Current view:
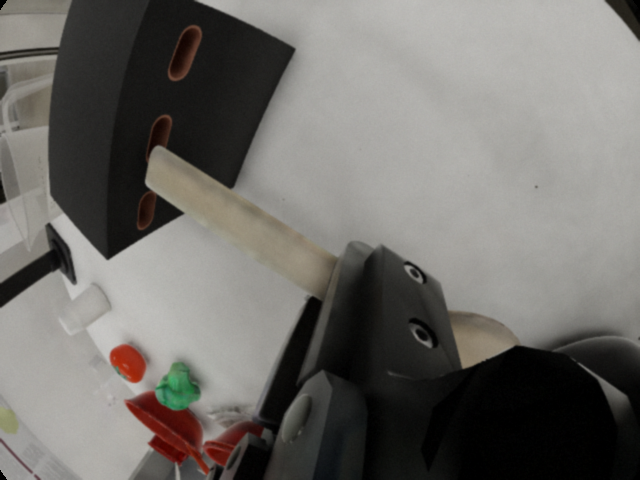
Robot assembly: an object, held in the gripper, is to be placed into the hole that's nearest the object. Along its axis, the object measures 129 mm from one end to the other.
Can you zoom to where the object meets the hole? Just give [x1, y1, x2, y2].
[70, 70, 300, 300]
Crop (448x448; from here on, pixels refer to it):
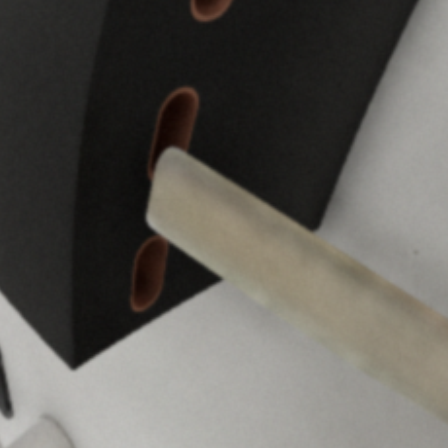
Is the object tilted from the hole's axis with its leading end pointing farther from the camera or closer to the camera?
Closer
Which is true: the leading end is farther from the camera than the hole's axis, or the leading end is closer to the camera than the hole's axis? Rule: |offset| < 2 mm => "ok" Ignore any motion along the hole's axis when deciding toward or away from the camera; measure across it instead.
Closer
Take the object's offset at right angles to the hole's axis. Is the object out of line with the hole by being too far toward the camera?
Yes
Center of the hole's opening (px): (173, 136)
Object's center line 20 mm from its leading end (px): (261, 254)
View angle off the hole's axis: 50 deg
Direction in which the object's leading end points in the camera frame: [-0.85, -0.53, -0.05]
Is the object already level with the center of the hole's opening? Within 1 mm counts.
No
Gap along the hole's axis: 8 mm
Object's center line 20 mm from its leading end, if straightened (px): (257, 254)
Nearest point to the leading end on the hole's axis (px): (205, 157)
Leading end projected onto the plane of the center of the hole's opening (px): (126, 162)
